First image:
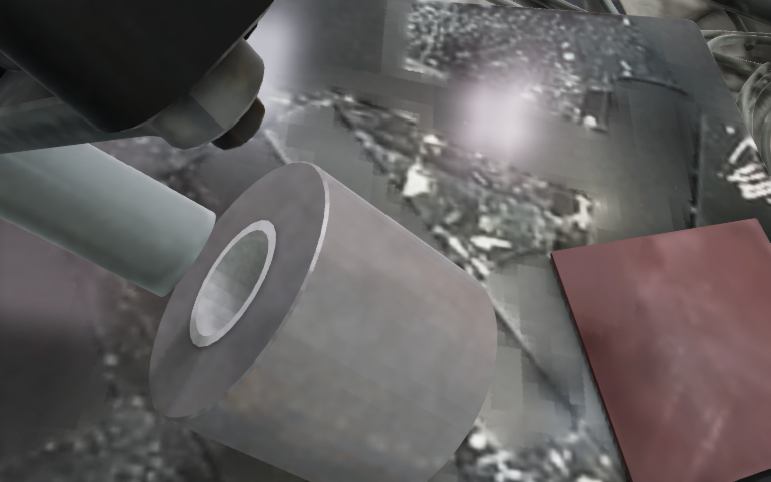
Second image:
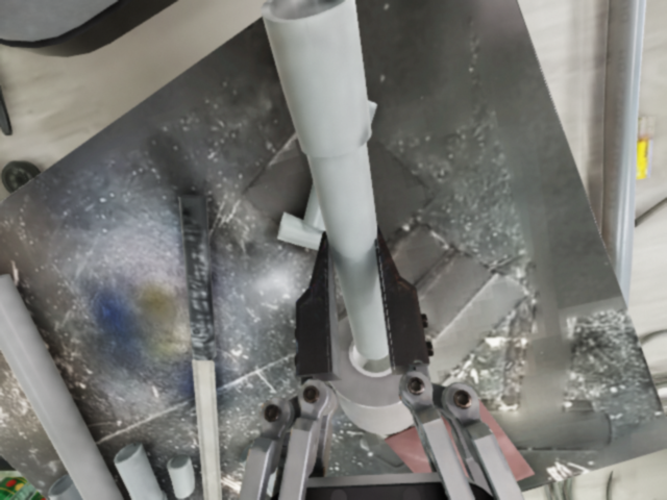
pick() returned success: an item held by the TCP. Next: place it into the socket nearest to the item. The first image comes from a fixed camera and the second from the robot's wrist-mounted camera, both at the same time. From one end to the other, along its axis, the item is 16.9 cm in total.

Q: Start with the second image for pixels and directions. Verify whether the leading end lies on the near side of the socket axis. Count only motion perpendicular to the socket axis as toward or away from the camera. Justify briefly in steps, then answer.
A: The second image: leading end at x=373, y=344, socket at x=374, y=352
The first image: leading end at x=189, y=255, socket at x=231, y=281
Let g be the gap along the axis, d the offset away from the second image's camera, and s the offset to the right in the second image
s ≈ 0.0 mm
In the second image it looks 4.3 mm out along the axis: 0.43 g + 0.9 d = 4.3
In the first image it looks 10.6 mm out along the axis: 0.93 g + 0.31 d + 0.21 s = 10.6
Solving: g = 11.7 mm, d = -0.8 mm
Final answer: yes
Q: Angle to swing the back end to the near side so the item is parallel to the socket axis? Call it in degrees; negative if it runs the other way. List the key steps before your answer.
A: If it were straight, the item would be seen about 27° from end-on
It's seen about 31° from end-on
Its back end leans 31 - 27 = 4° to the far side, so its leading end points to the near side
Final answer: +4
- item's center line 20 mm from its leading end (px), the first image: x=104, y=211
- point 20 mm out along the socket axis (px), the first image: x=155, y=238
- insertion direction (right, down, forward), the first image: [0.71, 0.49, 0.51]
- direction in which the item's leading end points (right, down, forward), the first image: [0.76, 0.46, 0.45]
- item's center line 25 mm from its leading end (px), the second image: x=368, y=320
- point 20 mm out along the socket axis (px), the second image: x=371, y=336
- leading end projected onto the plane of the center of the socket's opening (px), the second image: x=374, y=353
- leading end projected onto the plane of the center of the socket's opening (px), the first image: x=233, y=280
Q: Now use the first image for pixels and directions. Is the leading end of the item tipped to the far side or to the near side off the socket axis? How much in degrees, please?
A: 4° to the near side
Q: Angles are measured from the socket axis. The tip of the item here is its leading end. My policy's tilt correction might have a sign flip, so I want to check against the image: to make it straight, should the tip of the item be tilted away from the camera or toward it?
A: The tip should be tilted away from the camera.
